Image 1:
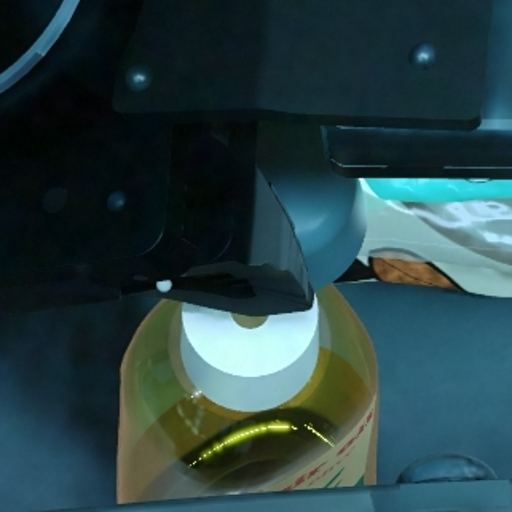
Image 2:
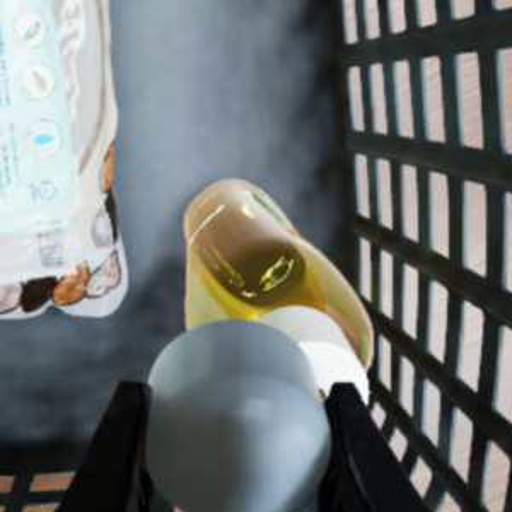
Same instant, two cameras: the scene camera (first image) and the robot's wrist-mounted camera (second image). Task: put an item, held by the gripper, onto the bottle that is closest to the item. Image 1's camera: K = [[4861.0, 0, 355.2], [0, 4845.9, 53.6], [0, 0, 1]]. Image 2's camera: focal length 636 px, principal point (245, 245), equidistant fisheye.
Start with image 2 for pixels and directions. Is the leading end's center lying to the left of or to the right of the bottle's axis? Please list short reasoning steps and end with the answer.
Leading end at (231, 393), bottle at (308, 401)
Gap along the axis ≈ 7.0 mm
Pushed straight on, it lands at (229, 378)
Its miss has a component of 70.1 px to the left
Scale that way ≈ 4.65 px/mm
Offset = 70.1 / 4.65 = 15.1 mm
Answer: Left
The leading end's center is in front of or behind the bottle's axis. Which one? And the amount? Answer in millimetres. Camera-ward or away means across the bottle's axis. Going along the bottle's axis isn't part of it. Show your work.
Image 2: leading end at (231, 393), bottle at (308, 401)
Image 1: leading end at (284, 220), bottle at (250, 309)
Let g be the gap along the axis, d the offset away from image 2's camera, and s the offset to the right in image 2
s ≈ -15.1 mm
In image 2 it looks -7.0 mm out along the axis: 0.49 g + 0.87 d + 0.1 s = -7.0
In image 1 it looks 6.8 mm across the axis (right is positive): -0.97 d + 0.22 s = 6.8
Solving: g = 7.3 mm, d = -10.4 mm
Answer: In front, 10.4 mm
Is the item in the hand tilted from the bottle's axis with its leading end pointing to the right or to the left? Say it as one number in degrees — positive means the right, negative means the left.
2
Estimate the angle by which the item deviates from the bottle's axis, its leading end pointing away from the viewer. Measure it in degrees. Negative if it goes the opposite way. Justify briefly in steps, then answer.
If it were straight, the item would be seen about 27° from end-on
It's seen about 33° from end-on
Its tail end leans 33 - 27 = 6° away from the viewer, so its leading end points toward the viewer
Answer: -6
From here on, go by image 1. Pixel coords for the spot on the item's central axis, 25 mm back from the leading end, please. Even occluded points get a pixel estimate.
(271, 176)
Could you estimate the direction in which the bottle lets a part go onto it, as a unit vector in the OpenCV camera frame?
[-0.02, 0.37, 0.93]
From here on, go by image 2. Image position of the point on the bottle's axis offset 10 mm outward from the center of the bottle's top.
(317, 423)
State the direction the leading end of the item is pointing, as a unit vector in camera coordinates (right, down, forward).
[-0.08, -0.34, 0.94]
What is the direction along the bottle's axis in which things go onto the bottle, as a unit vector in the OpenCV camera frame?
[-0.08, -0.23, 0.97]
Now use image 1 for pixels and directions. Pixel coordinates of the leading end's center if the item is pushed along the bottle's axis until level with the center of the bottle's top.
(284, 231)
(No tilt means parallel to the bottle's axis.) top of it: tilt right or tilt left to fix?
right
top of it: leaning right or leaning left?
left
